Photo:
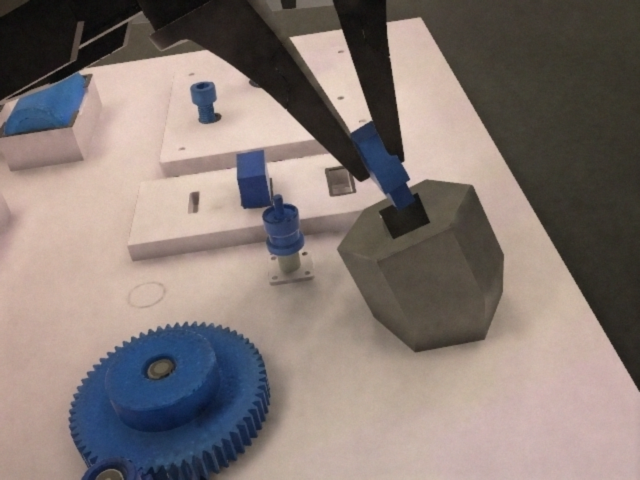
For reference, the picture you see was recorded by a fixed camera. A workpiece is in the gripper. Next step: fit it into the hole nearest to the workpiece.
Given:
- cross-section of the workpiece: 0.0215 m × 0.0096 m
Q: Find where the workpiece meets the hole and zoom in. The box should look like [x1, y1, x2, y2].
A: [300, 60, 500, 260]
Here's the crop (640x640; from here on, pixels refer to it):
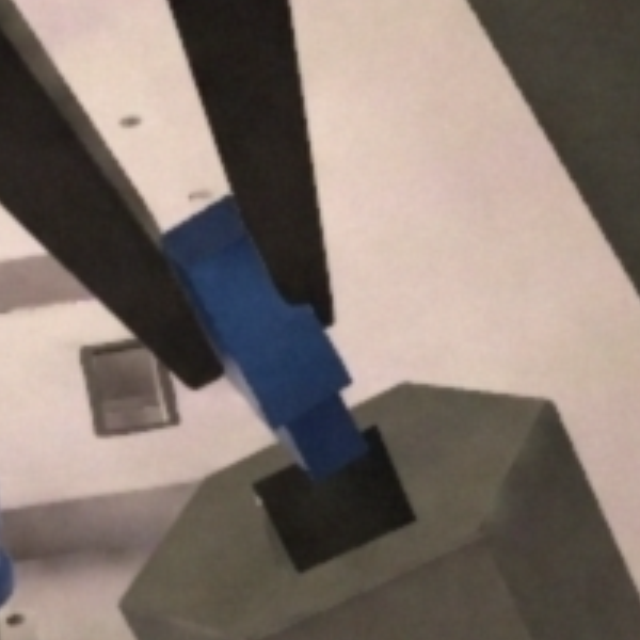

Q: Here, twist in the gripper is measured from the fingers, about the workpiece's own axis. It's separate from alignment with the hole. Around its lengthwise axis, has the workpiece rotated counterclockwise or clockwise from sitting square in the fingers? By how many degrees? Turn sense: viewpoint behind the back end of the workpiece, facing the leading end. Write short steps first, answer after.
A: Across its leading end, its midline runs from (284, 447) to (337, 415)
Square in the fingers, that would run from (282, 445) to (338, 417)
So it's rolled about 10° counterclockwise
So: 10° counterclockwise

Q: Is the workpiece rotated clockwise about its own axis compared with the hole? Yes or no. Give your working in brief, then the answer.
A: Across its leading end, its midline runs from (284, 447) to (337, 415)
Matched to the hole, that would run from (282, 445) to (338, 417)
So it's rolled about 10° counterclockwise
So: no

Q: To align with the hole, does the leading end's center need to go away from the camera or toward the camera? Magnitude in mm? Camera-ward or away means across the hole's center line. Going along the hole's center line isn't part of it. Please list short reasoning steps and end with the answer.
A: Leading end at (310, 431), hole at (330, 501)
Gap along the axis ≈ 5.9 mm
Pushed straight in, it lands at (333, 477)
Its miss has a component of 19.8 px away from the camera
Scale that way ≈ 3.76 px/mm
Offset = 19.8 / 3.76 = 5.3 mm
So: 5.3 mm toward

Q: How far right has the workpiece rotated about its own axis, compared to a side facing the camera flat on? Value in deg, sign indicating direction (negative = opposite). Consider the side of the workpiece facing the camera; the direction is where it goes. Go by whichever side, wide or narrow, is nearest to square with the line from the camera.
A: +8

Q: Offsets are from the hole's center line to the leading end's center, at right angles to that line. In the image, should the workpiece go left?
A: Yes

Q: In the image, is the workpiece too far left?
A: No

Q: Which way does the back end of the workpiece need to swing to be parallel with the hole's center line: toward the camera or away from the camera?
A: away

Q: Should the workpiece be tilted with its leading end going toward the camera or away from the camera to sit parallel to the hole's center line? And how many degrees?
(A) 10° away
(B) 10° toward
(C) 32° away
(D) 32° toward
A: B
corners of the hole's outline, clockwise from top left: (251, 483), (376, 424), (418, 520), (280, 584)
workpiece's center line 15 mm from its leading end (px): (252, 320)
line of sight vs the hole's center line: 66°
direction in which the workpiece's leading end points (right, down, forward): [0.45, 0.72, 0.52]
